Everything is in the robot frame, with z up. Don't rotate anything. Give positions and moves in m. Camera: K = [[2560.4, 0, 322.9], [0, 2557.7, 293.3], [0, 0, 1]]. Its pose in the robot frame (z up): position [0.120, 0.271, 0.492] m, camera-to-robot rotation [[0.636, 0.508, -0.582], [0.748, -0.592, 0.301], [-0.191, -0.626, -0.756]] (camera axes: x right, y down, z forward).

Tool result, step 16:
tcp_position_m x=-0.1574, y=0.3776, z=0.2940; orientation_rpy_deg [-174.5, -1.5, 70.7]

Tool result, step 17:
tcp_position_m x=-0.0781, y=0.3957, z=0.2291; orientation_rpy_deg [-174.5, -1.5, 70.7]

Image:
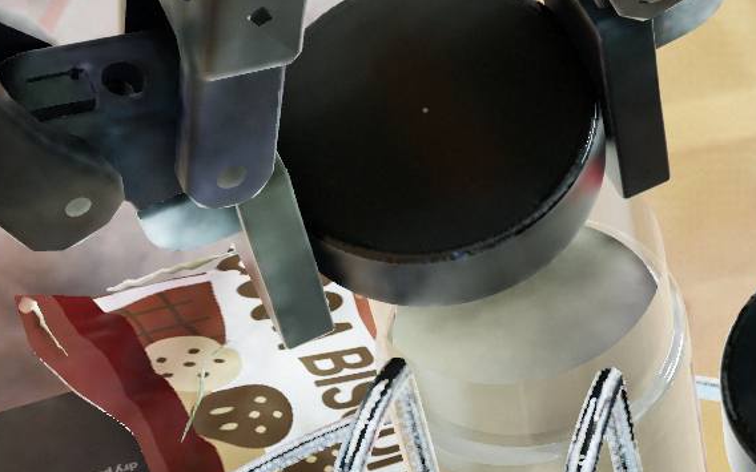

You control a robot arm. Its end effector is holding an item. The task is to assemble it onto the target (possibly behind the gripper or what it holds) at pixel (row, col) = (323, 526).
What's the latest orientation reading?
[-174.5, -1.5, 70.7]

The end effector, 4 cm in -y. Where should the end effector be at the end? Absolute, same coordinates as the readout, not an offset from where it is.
x=-0.0781, y=0.3557, z=0.2291
